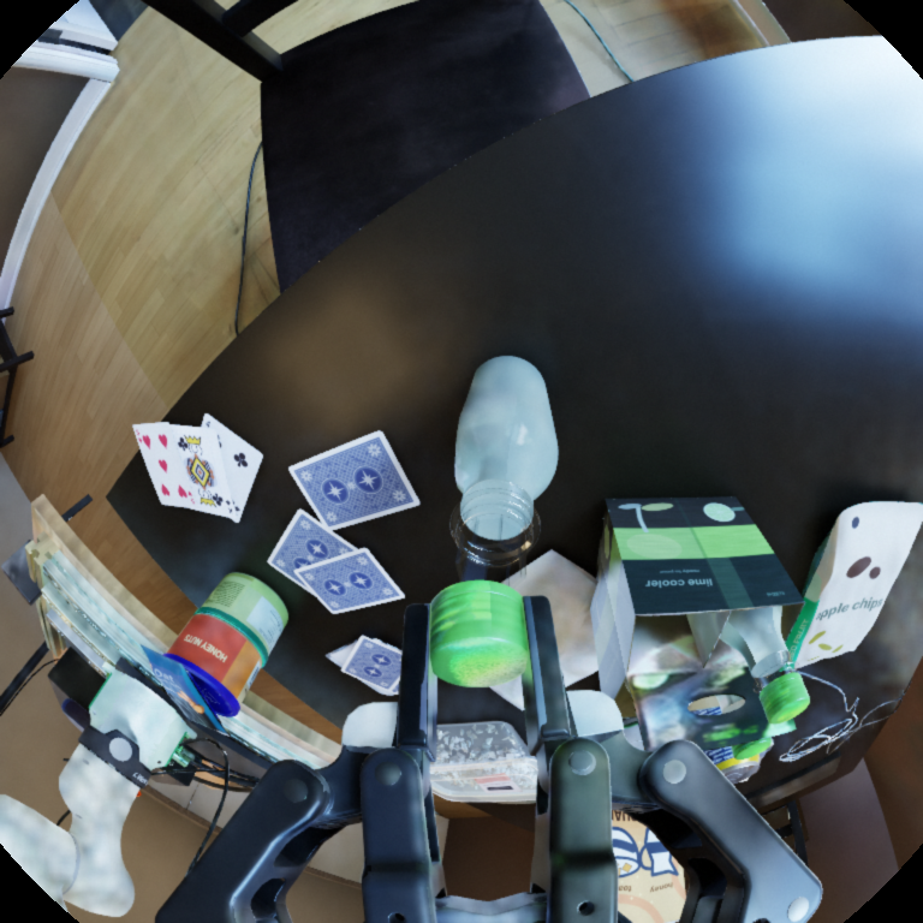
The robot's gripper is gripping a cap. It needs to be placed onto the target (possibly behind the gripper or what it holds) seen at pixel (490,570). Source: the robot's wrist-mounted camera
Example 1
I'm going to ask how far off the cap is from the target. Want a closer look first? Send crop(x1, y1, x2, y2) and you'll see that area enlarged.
crop(400, 470, 590, 660)
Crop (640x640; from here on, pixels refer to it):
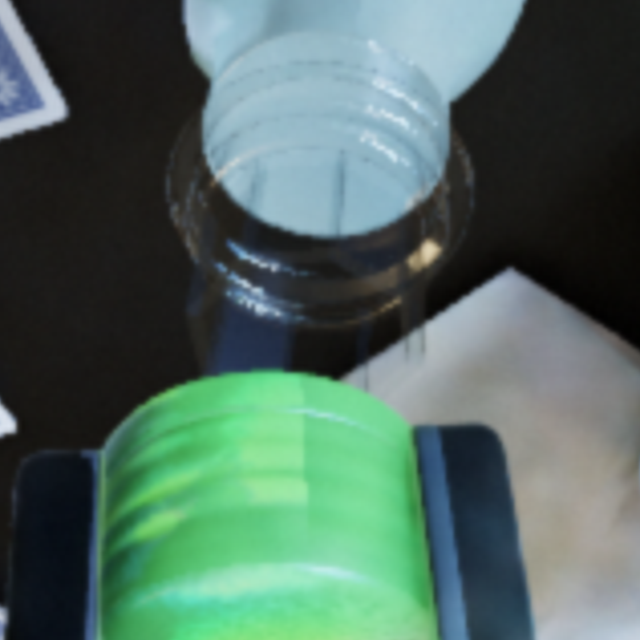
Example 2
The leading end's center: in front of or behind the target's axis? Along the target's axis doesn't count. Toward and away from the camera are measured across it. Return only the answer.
behind
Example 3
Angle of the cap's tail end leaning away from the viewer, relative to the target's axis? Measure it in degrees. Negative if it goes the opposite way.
4.4
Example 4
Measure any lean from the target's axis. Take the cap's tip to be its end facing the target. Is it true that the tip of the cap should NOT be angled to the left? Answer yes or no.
yes
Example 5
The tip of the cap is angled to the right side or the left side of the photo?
It is angled to the left side.
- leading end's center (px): (261, 473)
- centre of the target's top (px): (304, 338)
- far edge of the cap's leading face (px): (250, 561)
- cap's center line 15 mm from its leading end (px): (265, 633)
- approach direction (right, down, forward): [0.13, -0.46, 0.88]
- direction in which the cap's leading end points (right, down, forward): [0.01, -0.53, 0.85]
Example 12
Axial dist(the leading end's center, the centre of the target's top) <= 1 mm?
no
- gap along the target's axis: 11.8 mm
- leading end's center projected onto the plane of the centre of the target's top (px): (275, 373)
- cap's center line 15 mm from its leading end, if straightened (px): (241, 622)
